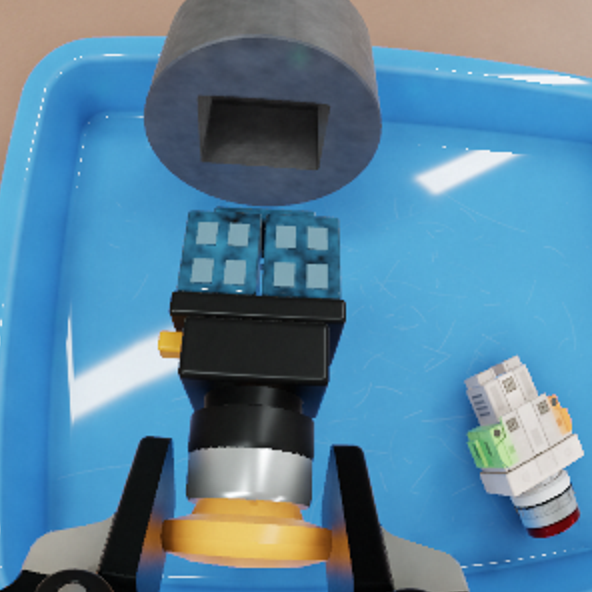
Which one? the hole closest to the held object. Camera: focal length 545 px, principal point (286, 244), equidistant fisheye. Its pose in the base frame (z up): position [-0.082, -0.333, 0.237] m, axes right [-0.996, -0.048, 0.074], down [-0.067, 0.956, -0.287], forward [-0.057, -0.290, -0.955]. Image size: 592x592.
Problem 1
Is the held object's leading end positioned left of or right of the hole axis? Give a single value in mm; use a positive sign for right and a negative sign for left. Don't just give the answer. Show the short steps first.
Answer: Leading end at (264, 226), hole at (261, 134)
Gap along the axis ≈ 43.7 mm
Pushed straight in, it lands at (272, 109)
Its miss has a component of 9.2 px right
Scale that way ≈ 3.24 px/mm
Offset = 9.2 / 3.24 = 2.8 mm
Answer: 2.8
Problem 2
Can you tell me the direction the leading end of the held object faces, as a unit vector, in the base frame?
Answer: [-0.01, -0.96, -0.28]
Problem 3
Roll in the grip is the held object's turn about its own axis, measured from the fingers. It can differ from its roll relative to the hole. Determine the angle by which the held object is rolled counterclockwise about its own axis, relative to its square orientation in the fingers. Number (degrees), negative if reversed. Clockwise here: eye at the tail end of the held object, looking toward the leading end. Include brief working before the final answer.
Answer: Across its leading end, its midline runs from (216, 224) to (312, 229)
Square in the fingers, that would run from (216, 223) to (312, 230)
So it's rolled about 2° counterclockwise
Answer: 2
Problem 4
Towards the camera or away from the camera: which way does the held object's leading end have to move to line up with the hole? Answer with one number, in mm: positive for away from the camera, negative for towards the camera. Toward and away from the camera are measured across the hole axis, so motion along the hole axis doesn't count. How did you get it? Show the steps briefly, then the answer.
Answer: Leading end at (264, 226), hole at (261, 134)
Gap along the axis ≈ 43.7 mm
Pushed straight in, it lands at (272, 109)
Its miss has a component of 25.8 px towards the camera
Scale that way ≈ 2.34 px/mm
Offset = 25.8 / 2.34 = 11.0 mm
Answer: 11.0
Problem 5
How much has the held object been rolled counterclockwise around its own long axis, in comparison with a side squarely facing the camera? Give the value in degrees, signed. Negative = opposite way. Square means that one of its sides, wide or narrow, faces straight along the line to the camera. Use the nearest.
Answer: 2
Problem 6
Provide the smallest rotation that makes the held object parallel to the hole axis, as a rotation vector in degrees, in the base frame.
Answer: [1, 0, 0]
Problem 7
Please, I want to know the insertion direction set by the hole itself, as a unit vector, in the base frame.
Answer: [-0.01, -0.96, -0.29]
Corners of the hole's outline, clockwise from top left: (196, 94), (330, 104), (318, 170), (200, 162)
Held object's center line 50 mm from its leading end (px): (252, 424)
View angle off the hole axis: 45°
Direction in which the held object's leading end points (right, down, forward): [0.03, -0.84, 0.55]
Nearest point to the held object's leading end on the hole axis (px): (251, 250)
